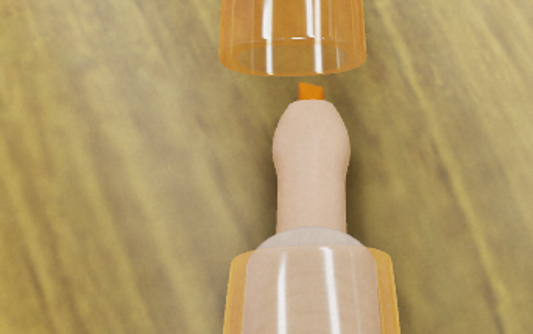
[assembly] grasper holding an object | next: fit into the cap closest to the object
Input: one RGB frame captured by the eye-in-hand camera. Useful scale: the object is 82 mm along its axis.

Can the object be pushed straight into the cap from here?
No. Tilt the object's back end 10° away from the camera, pivoting on its leading end. Move the object 3.0 mm left and 4.0 mm towards the camera. Then guide it straight in.
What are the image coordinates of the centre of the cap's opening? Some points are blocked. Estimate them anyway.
(292, 58)
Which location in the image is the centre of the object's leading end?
(310, 83)
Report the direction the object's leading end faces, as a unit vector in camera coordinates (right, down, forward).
[-0.04, -0.90, 0.44]
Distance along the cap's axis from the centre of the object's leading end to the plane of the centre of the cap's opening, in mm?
2.8 mm
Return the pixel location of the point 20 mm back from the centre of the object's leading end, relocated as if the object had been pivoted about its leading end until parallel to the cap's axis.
(313, 193)
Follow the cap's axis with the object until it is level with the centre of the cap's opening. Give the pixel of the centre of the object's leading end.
(310, 68)
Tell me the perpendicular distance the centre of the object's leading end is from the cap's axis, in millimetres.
5.0 mm
